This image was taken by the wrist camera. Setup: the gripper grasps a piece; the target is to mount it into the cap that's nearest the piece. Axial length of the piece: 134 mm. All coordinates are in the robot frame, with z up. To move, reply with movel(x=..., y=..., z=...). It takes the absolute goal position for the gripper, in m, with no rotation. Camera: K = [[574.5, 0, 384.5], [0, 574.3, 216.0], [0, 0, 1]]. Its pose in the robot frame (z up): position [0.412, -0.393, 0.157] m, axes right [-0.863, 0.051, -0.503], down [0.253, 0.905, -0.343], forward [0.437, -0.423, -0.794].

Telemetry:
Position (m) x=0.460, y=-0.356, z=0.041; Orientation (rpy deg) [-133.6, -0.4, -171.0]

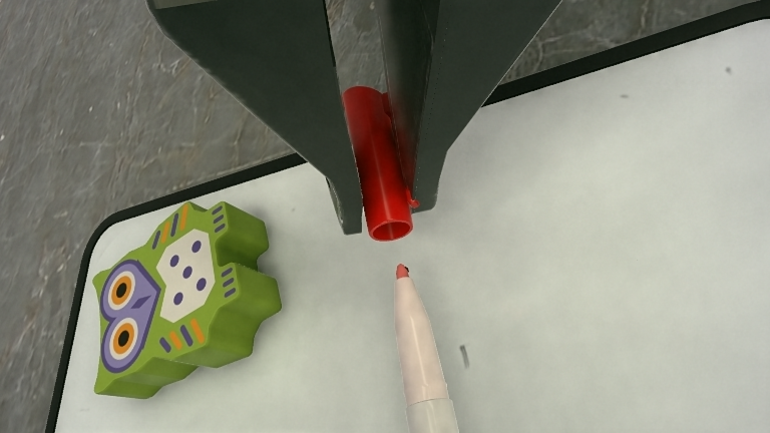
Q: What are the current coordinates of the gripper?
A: x=0.460, y=-0.356, z=0.041
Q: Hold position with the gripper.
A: movel(x=0.460, y=-0.356, z=0.041)
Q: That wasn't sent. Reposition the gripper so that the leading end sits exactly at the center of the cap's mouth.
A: movel(x=0.458, y=-0.362, z=0.047)
